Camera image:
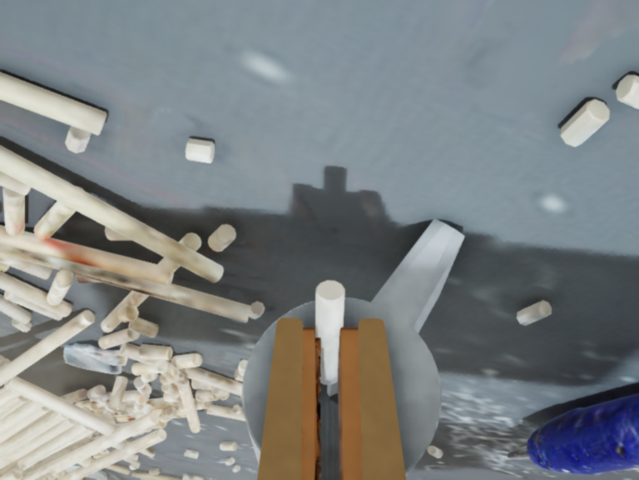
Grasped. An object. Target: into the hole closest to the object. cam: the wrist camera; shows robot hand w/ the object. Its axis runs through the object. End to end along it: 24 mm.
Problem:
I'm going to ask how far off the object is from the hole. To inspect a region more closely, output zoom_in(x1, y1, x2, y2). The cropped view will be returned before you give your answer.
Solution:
zoom_in(210, 250, 390, 430)
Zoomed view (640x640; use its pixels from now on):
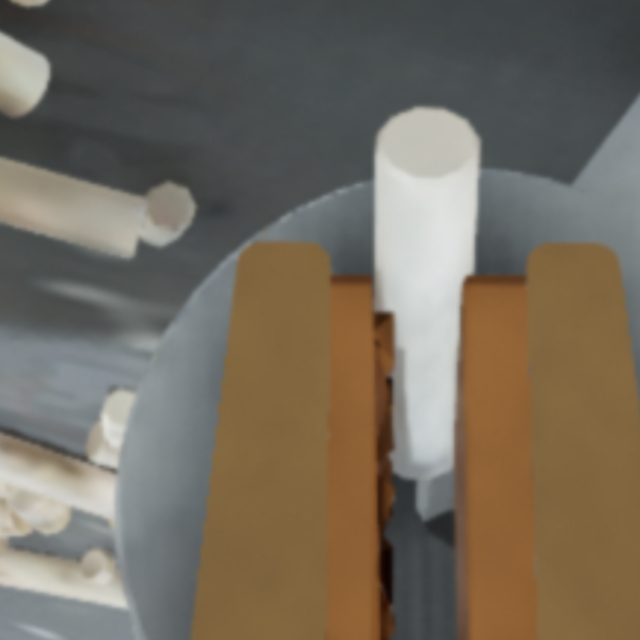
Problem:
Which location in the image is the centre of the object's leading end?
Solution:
(418, 443)
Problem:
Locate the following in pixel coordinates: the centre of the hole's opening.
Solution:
(469, 496)
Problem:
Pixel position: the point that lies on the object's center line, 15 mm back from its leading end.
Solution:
(424, 261)
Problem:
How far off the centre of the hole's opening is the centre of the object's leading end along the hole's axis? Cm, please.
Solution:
1.1 cm
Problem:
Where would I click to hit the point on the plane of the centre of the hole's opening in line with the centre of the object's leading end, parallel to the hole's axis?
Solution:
(412, 501)
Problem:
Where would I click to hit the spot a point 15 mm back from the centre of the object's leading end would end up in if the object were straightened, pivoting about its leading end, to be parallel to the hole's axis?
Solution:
(428, 351)
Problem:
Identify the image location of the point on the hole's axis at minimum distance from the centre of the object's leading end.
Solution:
(480, 438)
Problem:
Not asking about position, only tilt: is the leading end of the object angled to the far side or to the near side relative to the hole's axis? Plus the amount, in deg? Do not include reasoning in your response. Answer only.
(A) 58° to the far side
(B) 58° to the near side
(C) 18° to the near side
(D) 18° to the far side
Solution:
C
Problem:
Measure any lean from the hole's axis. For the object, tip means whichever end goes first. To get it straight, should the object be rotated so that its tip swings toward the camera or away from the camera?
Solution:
Away from the camera
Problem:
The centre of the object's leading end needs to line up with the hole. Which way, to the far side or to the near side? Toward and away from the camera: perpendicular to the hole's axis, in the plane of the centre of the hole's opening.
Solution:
Far side
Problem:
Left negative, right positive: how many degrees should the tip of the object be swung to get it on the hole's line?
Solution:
-3°
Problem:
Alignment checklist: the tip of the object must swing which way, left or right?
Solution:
left
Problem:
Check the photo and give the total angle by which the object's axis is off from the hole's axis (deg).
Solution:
18°
